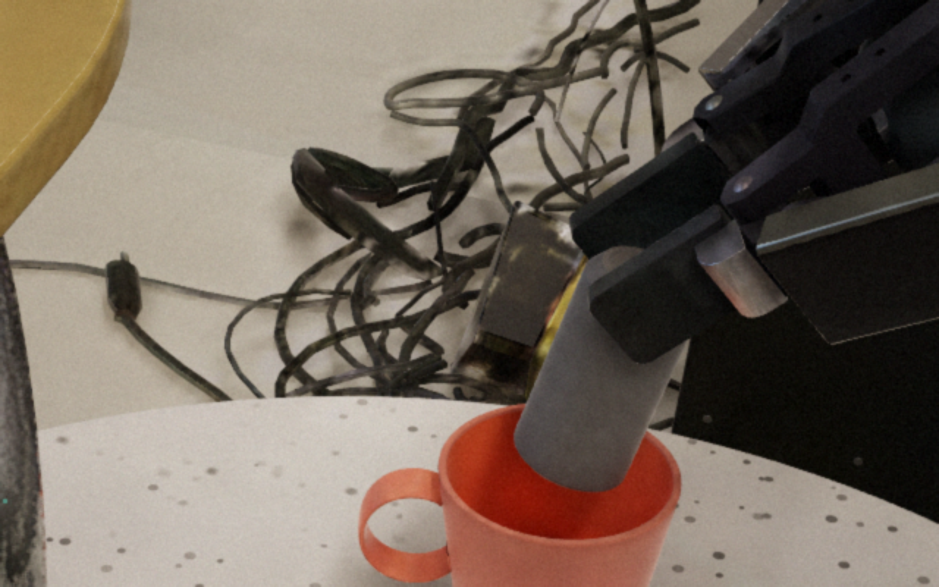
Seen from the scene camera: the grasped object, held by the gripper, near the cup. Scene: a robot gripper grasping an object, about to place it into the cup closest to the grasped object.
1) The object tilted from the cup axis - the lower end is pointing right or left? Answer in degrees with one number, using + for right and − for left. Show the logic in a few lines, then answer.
Lower end at [566, 460]
30 mm back along its center line: [612, 357]
If it were straight, that would be at [578, 352]
The difference has a component of 34.8 px right
At about 4.4 px/mm, that's 34.8 / 4.4 = 7.9 mm
Its tail end leans asin(7.9 / 30) = 15° that way, so its lower end points left
So: -15

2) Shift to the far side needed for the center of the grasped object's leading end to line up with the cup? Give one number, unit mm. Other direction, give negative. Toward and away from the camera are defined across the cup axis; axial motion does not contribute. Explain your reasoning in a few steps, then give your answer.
Lower end at [566, 460], cup at [560, 469]
Gap along the axis ≈ 4.2 mm
Pushed straight in, it lands at [565, 475]
Its miss has a component of 4.4 px to the near side
Scale that way ≈ 2.46 px/mm
Offset = 4.4 / 2.46 = 1.8 mm
So: 1.8

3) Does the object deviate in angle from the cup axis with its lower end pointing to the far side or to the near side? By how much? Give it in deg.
near side, 2°
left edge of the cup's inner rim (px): [446, 457]
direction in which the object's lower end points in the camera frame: [-0.33, 0.81, 0.48]
